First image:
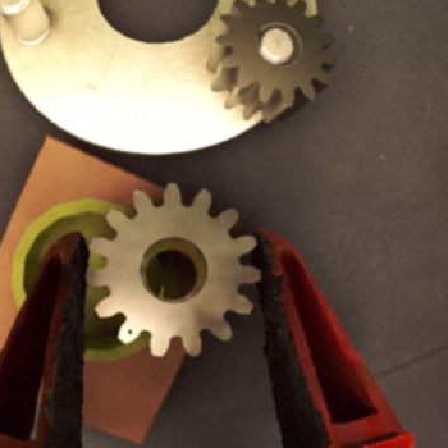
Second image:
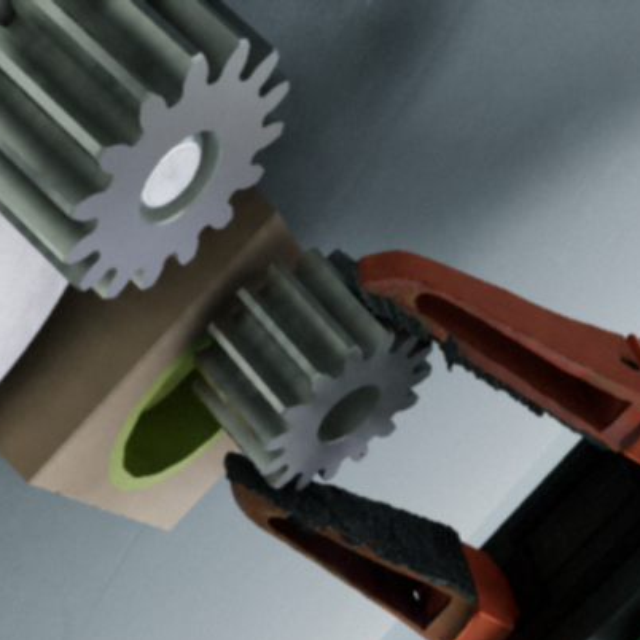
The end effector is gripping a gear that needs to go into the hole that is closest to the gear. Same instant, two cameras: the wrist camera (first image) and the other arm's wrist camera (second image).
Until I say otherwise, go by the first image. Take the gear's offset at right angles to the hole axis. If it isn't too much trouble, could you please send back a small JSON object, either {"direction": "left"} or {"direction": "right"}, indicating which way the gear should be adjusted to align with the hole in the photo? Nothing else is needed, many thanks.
{"direction": "left"}
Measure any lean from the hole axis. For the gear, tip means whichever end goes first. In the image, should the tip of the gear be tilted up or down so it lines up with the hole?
up
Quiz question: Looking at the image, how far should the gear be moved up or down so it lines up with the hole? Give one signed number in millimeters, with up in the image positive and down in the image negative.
-4 mm
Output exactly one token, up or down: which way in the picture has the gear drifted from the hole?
up
